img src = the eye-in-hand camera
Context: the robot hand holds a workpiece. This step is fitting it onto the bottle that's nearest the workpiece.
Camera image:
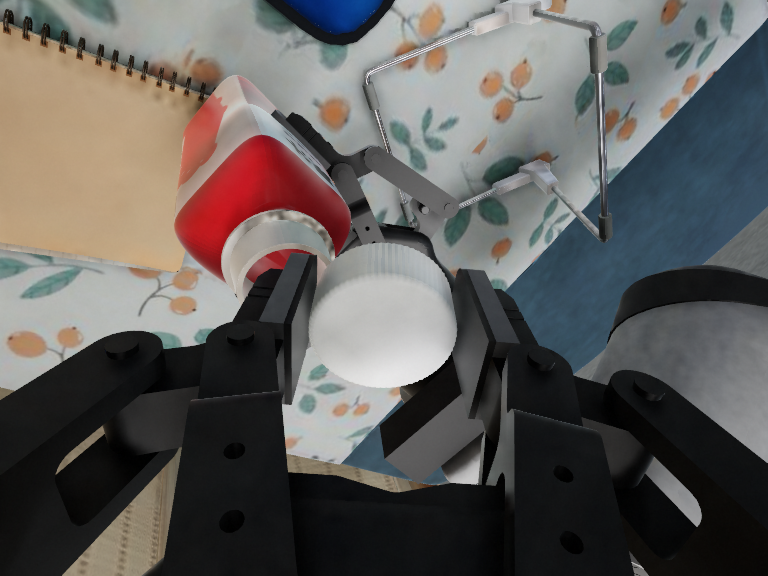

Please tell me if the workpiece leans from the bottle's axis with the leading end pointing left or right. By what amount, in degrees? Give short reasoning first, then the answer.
Leading end at [383, 301]
10 mm back along its center line: [382, 323]
If it were straight, that would be at [395, 322]
The difference has a component of 11.7 px left
At about 3.53 px/mm, that's 11.7 / 3.53 = 3.3 mm
Its back end leans asin(3.3 / 10) = 19° that way, so its leading end points right
Answer: right, 19°
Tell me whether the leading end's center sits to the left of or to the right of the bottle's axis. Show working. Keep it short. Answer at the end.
Leading end at [383, 301], bottle at [288, 287]
Gap along the axis ≈ 24.1 mm
Pushed straight on, it lands at [359, 261]
Its miss has a component of 75.6 px right
Scale that way ≈ 2.97 px/mm
Offset = 75.6 / 2.97 = 25.5 mm
Answer: right
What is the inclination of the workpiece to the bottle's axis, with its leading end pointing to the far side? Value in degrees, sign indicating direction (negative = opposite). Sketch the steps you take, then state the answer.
If it were straight, the workpiece would be seen about 42° from end-on
It's seen about 36° from end-on
Its back end leans 42 - 36 = 6° to the near side, so its leading end points to the far side
Answer: +6
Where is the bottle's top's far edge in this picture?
[306, 321]
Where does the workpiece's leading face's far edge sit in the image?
[398, 350]
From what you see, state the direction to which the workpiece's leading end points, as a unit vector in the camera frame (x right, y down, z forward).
[0.01, -0.57, 0.82]
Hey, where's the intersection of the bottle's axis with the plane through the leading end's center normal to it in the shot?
[302, 333]
